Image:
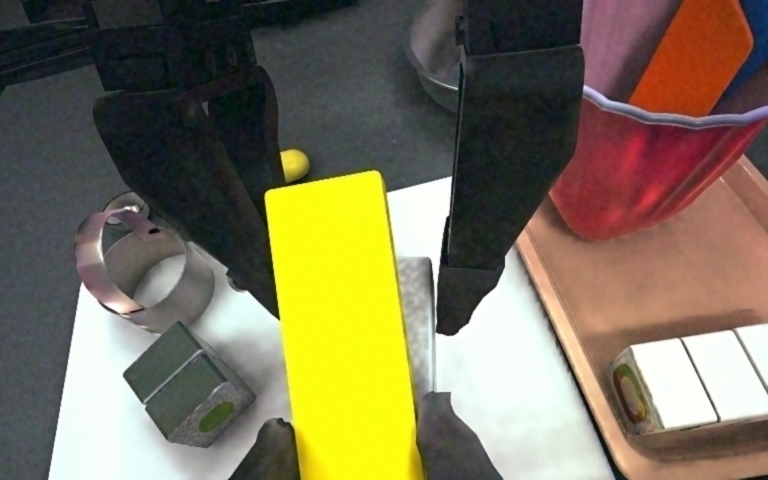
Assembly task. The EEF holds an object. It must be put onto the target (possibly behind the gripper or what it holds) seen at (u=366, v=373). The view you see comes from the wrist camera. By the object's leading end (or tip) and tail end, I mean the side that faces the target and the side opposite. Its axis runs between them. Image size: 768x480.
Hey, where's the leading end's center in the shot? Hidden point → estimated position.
(354, 351)
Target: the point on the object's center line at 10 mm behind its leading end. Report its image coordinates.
(346, 360)
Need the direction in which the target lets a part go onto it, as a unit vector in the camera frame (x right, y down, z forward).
[0.14, 0.49, 0.86]
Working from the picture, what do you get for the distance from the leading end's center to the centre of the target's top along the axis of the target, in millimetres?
20.8
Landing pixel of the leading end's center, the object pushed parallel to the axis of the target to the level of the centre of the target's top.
(369, 373)
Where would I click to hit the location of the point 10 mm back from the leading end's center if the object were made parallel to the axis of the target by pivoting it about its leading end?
(344, 337)
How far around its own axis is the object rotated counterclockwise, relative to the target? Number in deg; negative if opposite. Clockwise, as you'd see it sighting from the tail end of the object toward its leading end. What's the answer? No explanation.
9.5
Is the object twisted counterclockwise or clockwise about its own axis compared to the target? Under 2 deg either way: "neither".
Counterclockwise
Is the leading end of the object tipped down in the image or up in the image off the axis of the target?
Up
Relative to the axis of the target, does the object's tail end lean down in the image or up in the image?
Down
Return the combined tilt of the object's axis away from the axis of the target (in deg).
25.9
